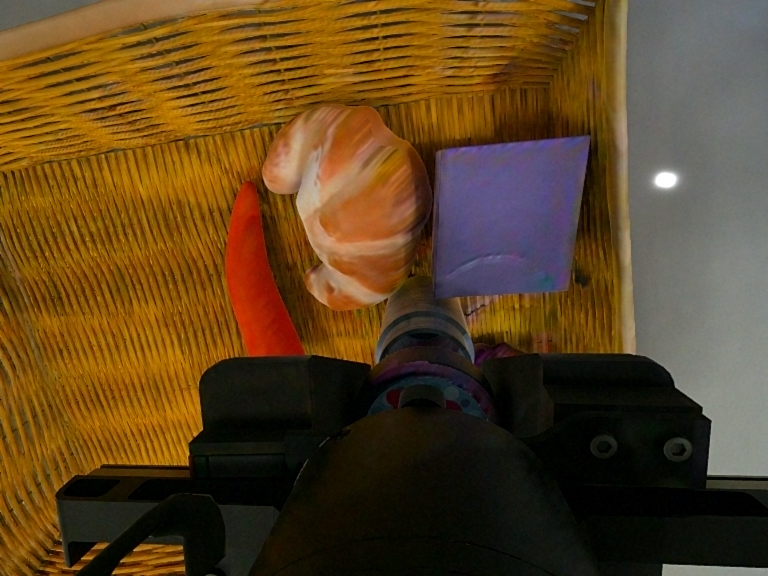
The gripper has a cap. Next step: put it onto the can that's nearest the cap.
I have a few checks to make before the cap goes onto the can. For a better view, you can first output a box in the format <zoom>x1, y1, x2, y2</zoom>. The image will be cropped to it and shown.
<zoom>310, 300, 560, 550</zoom>
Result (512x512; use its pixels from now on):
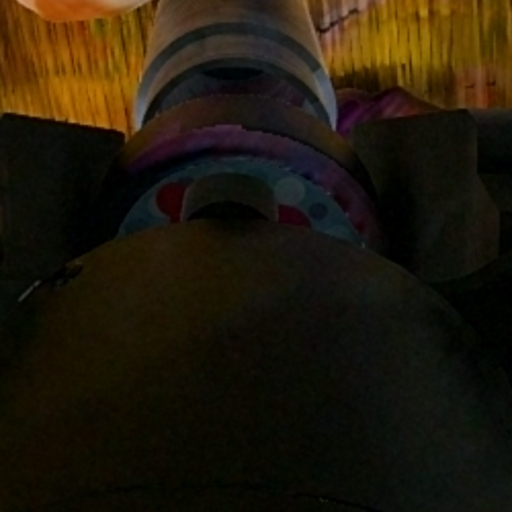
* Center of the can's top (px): (235, 147)
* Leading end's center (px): (236, 228)
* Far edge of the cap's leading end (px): (240, 356)
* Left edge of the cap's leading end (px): (96, 228)
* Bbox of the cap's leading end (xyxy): [97, 93, 381, 356]
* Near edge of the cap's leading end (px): (232, 92)
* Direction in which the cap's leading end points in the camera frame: [0.09, -0.19, 0.98]
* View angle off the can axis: 28.1°
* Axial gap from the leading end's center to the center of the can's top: 28.5 mm

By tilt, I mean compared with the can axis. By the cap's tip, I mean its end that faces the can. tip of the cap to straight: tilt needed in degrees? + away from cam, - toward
-6.1°

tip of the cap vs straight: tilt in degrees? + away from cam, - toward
+6.1°

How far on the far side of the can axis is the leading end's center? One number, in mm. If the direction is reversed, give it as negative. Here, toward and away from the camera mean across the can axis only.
+0.5
